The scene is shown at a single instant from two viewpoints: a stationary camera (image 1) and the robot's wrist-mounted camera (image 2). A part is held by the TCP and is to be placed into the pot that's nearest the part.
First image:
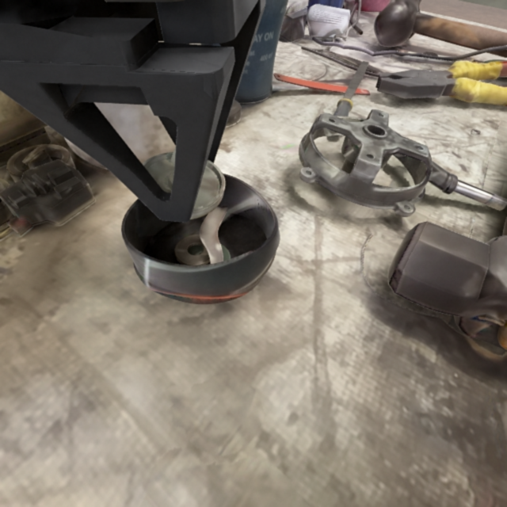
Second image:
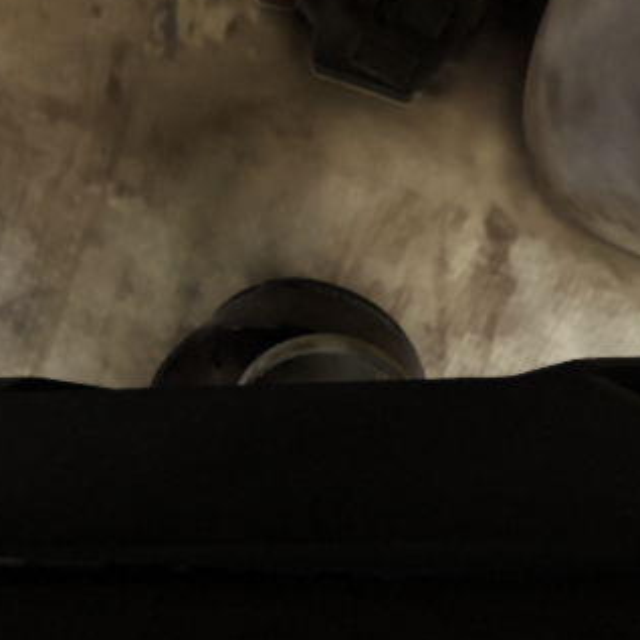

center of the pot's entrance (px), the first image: (201, 215)
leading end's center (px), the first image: (181, 188)
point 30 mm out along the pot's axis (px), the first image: (195, 162)
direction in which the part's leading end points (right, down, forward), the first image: [-0.20, 0.60, 0.77]
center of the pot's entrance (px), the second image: (276, 462)
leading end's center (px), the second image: (324, 419)
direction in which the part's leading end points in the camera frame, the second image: [0.06, -0.39, 0.92]
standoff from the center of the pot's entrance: 5 mm
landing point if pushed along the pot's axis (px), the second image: (324, 411)
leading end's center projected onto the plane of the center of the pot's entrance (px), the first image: (182, 195)
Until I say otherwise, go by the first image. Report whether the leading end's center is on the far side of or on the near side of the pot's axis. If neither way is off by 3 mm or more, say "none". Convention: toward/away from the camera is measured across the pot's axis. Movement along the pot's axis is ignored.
far side
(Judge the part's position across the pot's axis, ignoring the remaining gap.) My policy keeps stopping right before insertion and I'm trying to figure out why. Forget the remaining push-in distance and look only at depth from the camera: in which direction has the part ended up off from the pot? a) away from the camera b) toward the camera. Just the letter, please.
a
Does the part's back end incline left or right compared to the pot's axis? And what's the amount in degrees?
right, 8°
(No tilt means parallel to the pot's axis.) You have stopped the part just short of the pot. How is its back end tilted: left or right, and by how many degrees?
Right, 8°
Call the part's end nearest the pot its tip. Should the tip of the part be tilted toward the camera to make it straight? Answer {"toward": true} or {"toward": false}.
{"toward": true}
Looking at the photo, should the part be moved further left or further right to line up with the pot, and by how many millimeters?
Further right, 8 mm
